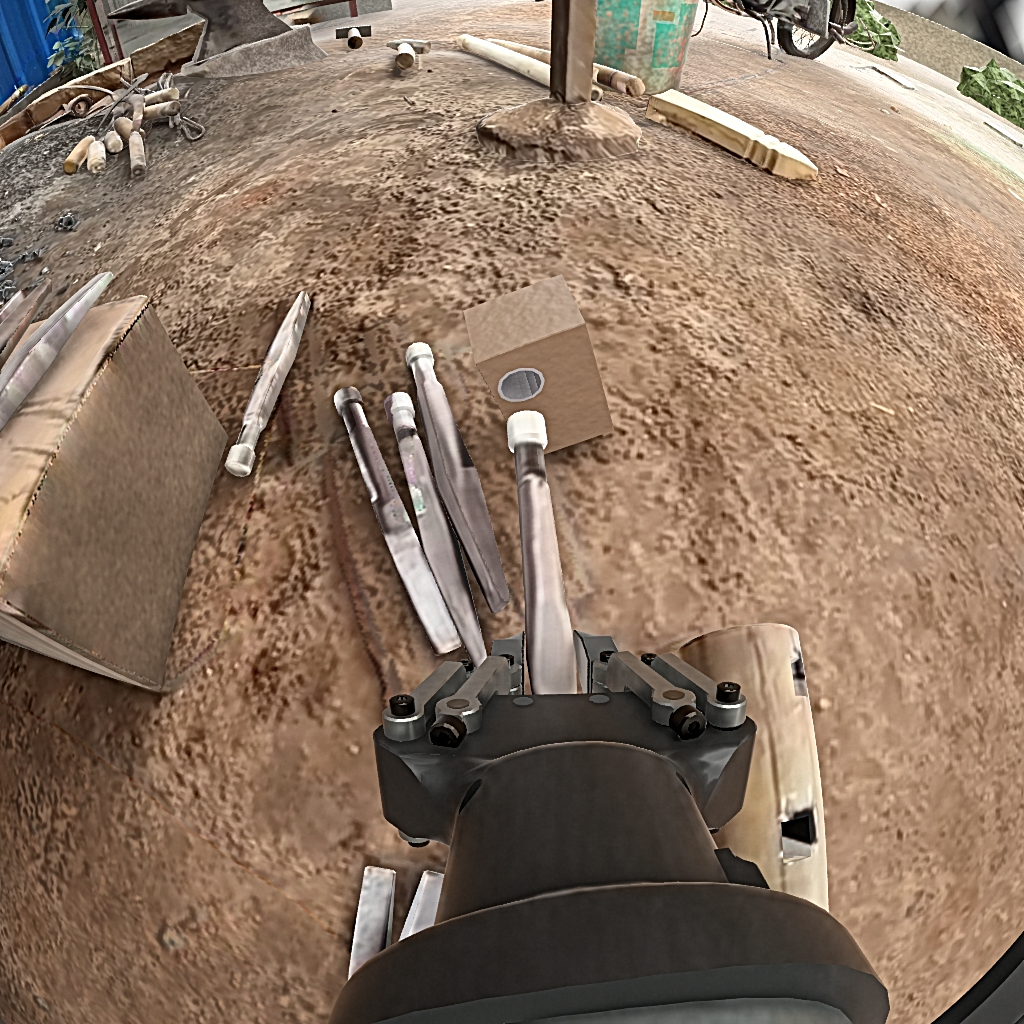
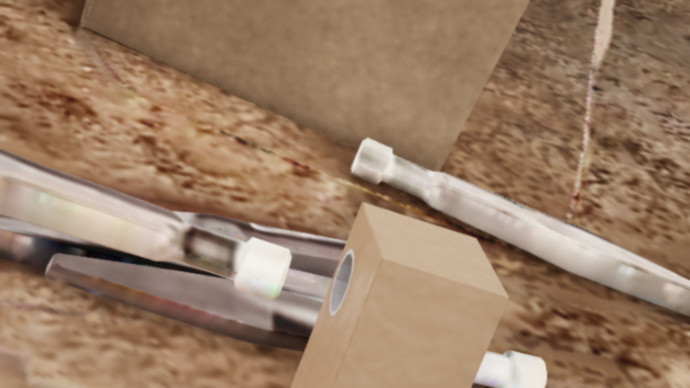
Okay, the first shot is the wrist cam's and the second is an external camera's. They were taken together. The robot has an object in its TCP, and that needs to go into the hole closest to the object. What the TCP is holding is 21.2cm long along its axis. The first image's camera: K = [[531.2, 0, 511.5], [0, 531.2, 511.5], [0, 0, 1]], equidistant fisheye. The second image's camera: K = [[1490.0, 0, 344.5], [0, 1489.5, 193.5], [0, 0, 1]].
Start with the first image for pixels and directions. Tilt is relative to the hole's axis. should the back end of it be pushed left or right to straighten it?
right

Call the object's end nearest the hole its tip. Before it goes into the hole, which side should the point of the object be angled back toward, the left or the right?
It should be angled back toward the left.

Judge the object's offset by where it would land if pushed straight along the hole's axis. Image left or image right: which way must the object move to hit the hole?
Image right

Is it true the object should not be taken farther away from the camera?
Yes

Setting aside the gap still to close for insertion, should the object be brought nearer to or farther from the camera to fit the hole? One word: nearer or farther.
nearer

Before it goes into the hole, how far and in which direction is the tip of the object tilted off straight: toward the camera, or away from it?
2° toward the camera

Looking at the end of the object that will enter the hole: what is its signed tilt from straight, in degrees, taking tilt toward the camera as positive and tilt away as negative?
2°

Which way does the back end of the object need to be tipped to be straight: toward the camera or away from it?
The back end needs to be tipped toward the camera.
